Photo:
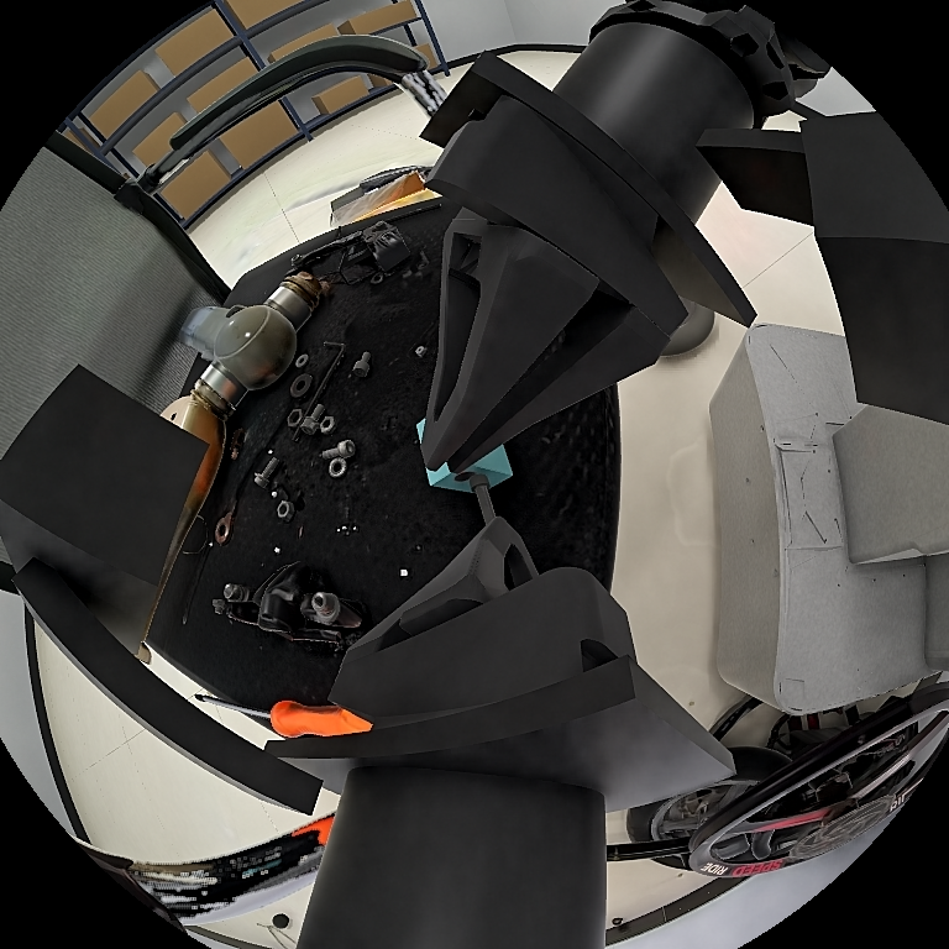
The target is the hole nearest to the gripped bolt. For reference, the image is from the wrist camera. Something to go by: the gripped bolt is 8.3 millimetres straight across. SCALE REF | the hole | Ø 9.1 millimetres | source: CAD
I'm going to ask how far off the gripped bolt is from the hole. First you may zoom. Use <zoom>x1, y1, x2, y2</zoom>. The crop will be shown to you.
<zoom>430, 420, 560, 550</zoom>
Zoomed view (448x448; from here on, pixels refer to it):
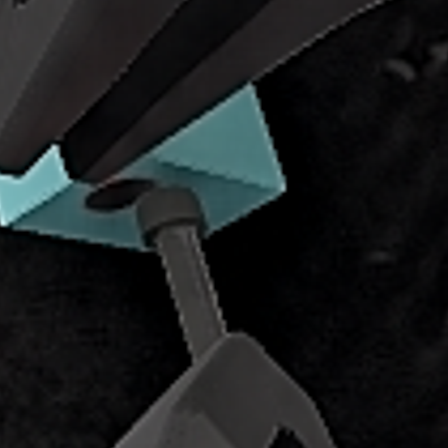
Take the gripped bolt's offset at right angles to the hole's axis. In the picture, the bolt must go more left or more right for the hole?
More left
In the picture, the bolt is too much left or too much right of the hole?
Too much right
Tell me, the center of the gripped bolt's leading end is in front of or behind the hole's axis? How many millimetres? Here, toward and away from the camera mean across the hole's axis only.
0 mm
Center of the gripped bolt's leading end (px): (164, 199)
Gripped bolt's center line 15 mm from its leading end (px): (196, 306)
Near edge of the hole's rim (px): (115, 181)
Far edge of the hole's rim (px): (124, 208)
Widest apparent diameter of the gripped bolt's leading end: 67 px
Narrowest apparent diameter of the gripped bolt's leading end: 33 px
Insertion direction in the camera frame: [-0.25, -0.89, 0.38]
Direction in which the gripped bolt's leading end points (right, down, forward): [-0.24, -0.82, 0.51]
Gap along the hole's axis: 2 mm
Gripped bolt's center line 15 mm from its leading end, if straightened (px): (197, 312)
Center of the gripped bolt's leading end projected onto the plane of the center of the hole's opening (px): (159, 183)
